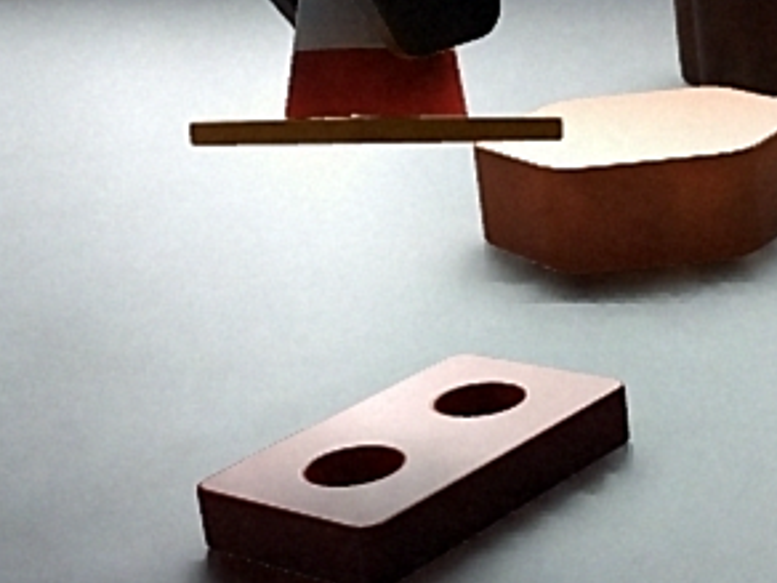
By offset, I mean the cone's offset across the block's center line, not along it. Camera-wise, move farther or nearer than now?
Nearer
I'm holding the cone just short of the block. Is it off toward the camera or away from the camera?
It's off away from the camera.
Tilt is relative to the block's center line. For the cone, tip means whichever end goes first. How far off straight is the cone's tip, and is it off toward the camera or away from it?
12°, toward the camera
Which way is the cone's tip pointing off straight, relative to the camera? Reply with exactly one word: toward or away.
toward
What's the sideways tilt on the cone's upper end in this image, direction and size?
Right, 6°
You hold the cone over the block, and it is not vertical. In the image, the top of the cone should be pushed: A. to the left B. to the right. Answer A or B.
A
